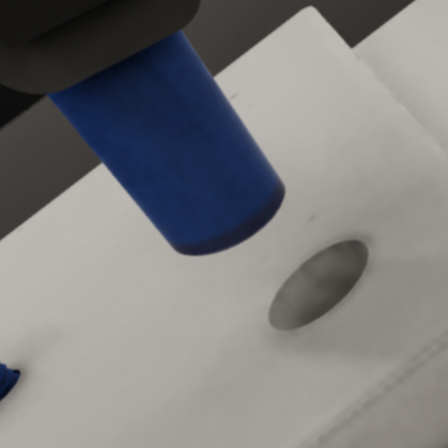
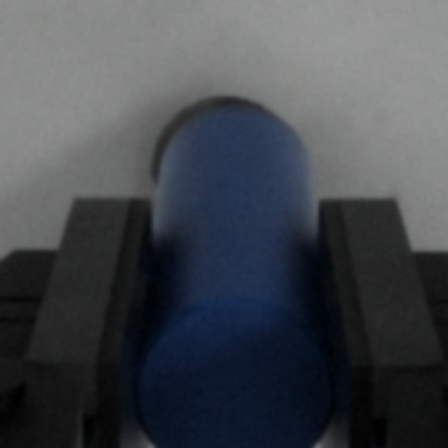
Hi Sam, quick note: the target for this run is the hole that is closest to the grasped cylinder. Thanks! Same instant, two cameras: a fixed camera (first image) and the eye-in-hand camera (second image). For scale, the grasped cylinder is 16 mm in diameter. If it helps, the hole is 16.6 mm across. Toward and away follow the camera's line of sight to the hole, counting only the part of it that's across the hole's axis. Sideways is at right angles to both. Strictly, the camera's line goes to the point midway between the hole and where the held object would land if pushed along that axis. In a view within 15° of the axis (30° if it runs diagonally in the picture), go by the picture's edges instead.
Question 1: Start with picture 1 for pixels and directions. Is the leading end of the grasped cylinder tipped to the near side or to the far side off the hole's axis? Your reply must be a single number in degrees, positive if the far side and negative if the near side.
6.9
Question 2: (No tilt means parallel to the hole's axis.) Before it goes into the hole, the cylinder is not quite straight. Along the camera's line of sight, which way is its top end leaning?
Toward the camera
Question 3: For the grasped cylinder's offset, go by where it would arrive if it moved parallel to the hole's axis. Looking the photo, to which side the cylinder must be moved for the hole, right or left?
Right
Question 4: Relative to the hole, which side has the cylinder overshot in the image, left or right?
Left
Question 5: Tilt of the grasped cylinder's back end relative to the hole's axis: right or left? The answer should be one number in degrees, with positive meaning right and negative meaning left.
8.4
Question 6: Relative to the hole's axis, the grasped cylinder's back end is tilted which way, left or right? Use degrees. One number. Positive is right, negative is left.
8.4
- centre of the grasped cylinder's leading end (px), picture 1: x=230, y=217
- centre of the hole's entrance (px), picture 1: x=317, y=283
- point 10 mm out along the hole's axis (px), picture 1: x=265, y=230
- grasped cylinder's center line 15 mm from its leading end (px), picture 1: x=155, y=115
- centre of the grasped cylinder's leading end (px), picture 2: x=235, y=175
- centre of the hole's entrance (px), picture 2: x=225, y=170
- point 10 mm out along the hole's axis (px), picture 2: x=233, y=186
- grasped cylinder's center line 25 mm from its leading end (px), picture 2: x=235, y=267
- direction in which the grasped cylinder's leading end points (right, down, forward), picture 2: [0.01, -0.28, 0.96]
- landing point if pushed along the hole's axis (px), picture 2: x=224, y=153
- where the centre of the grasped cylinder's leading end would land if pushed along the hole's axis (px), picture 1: x=306, y=292
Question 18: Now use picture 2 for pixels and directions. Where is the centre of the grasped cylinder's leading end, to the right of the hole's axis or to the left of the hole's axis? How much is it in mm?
0.1 mm left
